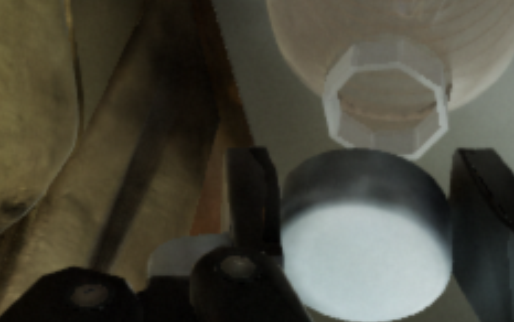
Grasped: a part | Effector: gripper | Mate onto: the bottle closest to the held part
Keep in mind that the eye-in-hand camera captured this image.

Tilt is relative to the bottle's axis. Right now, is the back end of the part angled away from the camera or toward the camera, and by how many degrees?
Away from the camera, 4 degrees

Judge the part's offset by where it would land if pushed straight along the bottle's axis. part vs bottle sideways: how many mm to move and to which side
3 mm, right

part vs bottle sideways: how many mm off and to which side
3 mm, left

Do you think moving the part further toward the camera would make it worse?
No

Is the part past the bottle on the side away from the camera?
Yes
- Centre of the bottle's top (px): (384, 113)
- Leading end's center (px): (361, 211)
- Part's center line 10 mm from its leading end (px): (358, 253)
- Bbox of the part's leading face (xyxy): [276, 146, 450, 271]
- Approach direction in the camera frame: [0.24, -0.49, 0.84]
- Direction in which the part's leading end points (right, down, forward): [0.23, -0.55, 0.80]

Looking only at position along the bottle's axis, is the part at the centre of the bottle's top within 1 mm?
No
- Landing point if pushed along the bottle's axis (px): (368, 127)
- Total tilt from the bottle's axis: 4°
